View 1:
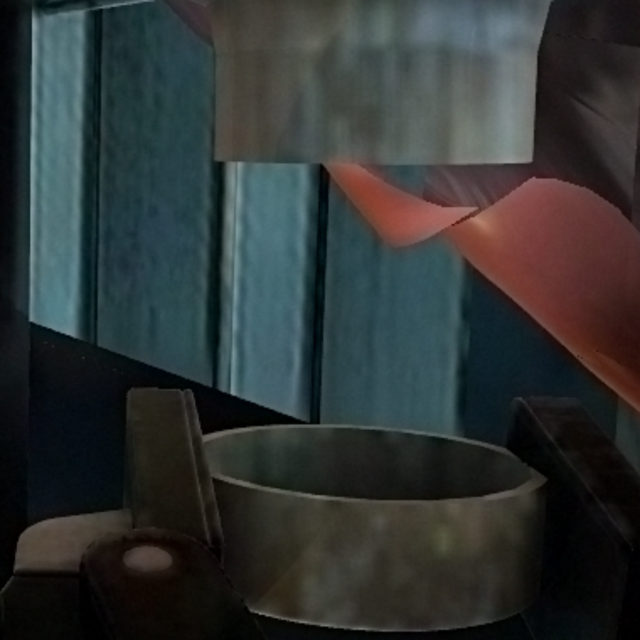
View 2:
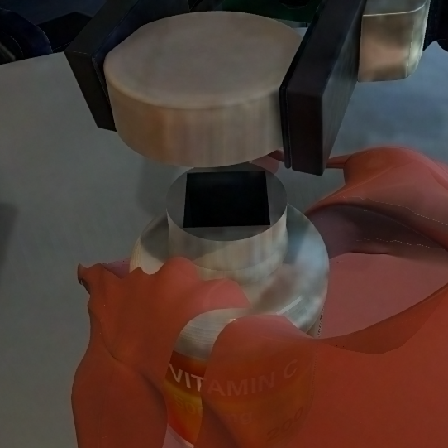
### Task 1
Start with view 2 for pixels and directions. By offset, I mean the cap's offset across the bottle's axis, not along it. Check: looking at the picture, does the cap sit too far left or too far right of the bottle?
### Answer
Too far left
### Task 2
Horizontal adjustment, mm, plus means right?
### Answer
2.5 mm
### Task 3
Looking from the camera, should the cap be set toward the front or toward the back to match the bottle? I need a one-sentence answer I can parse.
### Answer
It should be set toward the back.
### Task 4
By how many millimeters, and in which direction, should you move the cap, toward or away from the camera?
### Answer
9.3 mm away from the camera
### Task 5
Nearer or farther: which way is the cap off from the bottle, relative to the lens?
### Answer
Nearer
